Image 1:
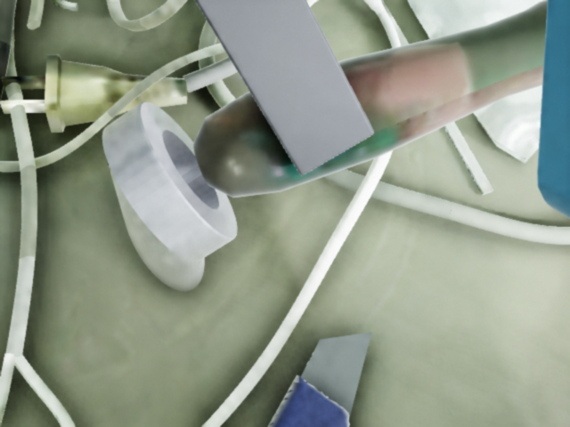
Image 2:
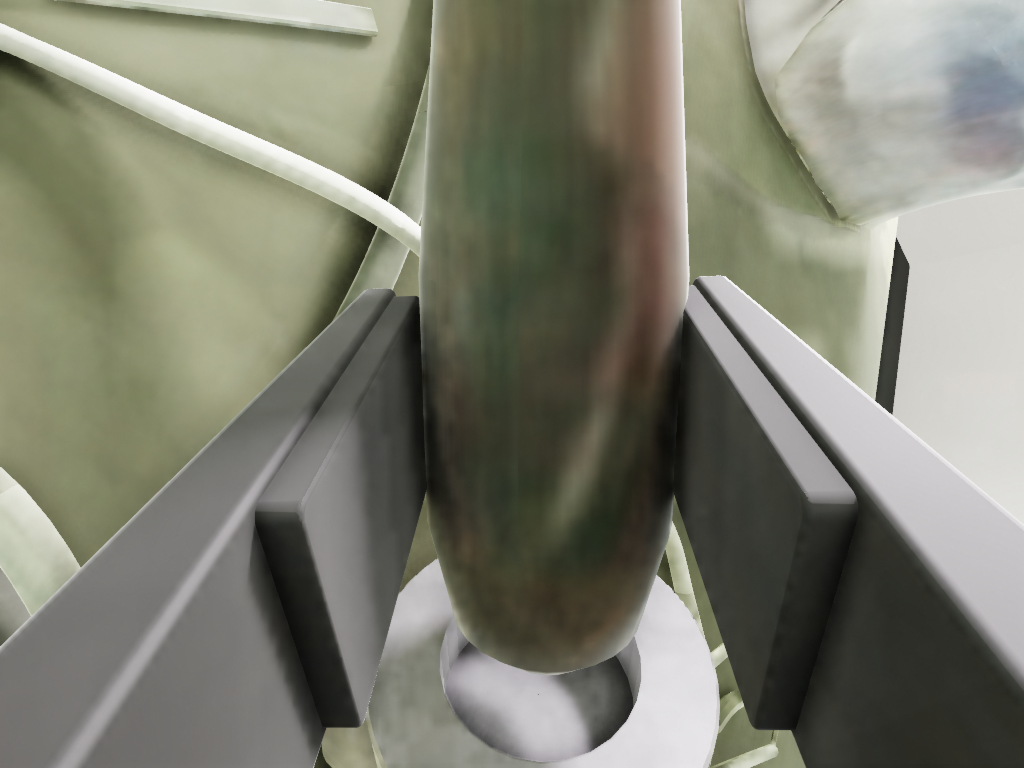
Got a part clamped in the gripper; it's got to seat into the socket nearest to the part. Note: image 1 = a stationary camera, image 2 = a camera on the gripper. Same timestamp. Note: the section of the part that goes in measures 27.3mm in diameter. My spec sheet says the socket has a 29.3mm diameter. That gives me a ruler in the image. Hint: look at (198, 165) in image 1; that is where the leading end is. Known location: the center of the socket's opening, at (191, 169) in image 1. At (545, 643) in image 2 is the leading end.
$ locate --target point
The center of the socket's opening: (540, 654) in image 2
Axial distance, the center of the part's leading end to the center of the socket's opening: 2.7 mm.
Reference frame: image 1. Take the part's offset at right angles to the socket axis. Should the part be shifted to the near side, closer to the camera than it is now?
No
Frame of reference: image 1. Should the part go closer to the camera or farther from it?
Farther
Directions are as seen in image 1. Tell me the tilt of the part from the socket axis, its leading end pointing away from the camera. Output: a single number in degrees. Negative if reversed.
-4.0
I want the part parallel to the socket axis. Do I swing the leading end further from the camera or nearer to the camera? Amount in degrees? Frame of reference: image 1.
Further, 4.0°
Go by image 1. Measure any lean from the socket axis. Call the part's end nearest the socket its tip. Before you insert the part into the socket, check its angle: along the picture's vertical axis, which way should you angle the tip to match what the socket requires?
Down
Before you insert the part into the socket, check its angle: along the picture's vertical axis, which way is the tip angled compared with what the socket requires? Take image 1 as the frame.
Up
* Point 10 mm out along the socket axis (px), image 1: (217, 152)
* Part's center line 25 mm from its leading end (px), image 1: (274, 139)
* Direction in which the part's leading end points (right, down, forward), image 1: [-0.95, 0.32, 0.05]
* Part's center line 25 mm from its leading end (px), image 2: (548, 486)
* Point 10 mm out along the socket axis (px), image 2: (541, 609)
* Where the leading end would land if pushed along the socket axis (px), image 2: (544, 654)
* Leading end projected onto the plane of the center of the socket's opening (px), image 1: (191, 170)
